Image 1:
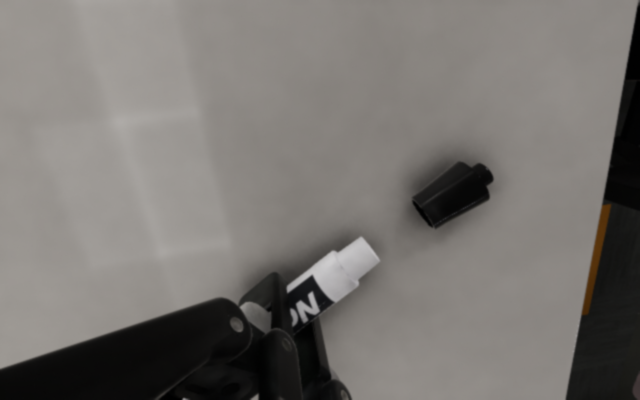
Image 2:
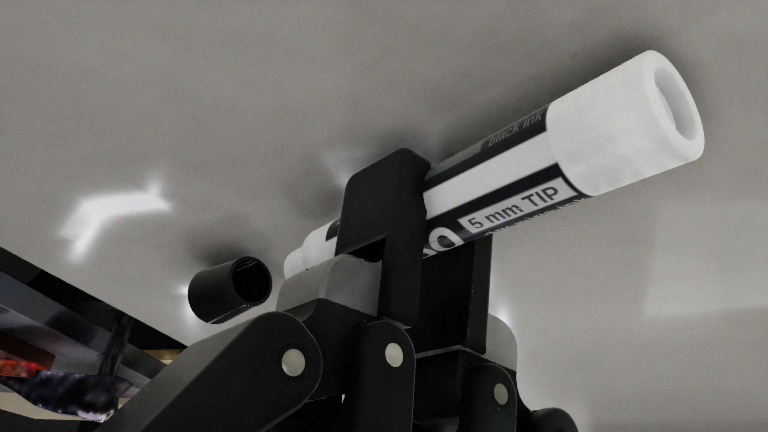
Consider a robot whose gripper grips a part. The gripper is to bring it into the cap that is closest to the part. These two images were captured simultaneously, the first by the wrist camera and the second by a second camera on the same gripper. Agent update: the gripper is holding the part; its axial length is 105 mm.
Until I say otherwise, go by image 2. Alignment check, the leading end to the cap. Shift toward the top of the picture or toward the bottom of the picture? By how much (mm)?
Up, 3 mm
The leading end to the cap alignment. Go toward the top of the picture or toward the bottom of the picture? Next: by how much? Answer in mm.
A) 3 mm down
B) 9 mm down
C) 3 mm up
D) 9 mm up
C
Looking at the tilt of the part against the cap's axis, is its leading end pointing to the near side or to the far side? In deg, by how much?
Far side, 3°
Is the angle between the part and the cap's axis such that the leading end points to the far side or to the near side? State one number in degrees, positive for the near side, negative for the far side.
-3
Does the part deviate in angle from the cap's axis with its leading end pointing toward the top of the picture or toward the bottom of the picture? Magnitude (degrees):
Down, 2°
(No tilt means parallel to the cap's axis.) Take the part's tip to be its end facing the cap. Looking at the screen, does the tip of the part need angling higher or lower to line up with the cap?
Higher
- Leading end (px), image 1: [370, 248]
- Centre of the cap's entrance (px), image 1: [422, 213]
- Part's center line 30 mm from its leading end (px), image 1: [311, 294]
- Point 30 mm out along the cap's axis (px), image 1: [359, 255]
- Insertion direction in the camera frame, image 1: [0.82, -0.57, -0.10]
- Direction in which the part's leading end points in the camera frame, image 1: [0.78, -0.62, -0.11]
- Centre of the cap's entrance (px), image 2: [251, 280]
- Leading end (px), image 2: [302, 271]
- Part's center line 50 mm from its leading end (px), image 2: [427, 214]
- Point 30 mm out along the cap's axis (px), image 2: [312, 256]
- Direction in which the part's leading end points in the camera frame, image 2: [-0.65, 0.31, 0.70]
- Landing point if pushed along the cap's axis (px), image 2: [253, 290]
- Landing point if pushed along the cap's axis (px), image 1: [423, 213]
